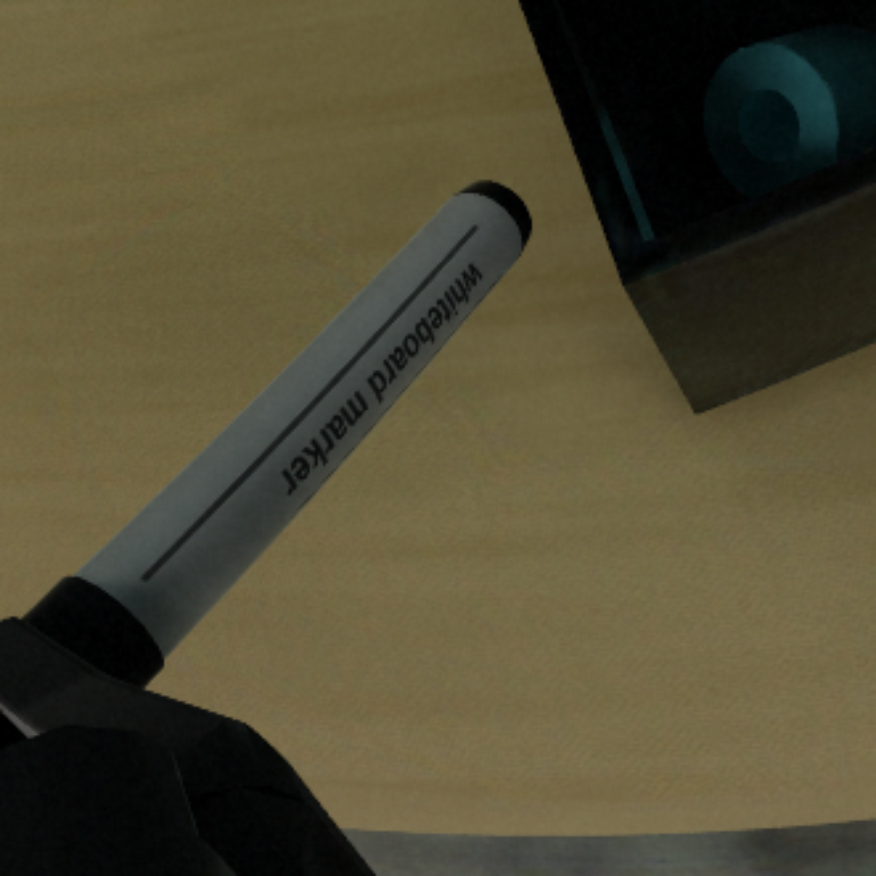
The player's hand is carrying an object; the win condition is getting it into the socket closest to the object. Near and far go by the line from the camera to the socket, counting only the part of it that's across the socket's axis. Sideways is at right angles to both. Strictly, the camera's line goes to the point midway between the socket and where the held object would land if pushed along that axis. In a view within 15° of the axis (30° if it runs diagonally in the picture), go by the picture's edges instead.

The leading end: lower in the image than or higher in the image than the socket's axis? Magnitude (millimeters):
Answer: Higher, 1 mm
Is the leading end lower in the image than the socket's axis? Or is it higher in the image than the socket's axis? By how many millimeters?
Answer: Higher, 1 mm
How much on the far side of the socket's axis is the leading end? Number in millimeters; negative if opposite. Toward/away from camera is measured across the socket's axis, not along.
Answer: -3
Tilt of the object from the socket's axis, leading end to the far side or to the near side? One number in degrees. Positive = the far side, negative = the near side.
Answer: +8
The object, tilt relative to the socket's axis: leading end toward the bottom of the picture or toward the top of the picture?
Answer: Up
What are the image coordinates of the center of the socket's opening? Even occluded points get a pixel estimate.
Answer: (768, 125)
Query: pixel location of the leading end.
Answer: (498, 212)
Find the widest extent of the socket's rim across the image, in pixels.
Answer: 75 px
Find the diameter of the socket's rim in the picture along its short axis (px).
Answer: 60 px
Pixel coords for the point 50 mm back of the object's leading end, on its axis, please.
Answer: (343, 383)
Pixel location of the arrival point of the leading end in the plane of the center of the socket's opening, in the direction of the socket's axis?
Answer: (776, 118)
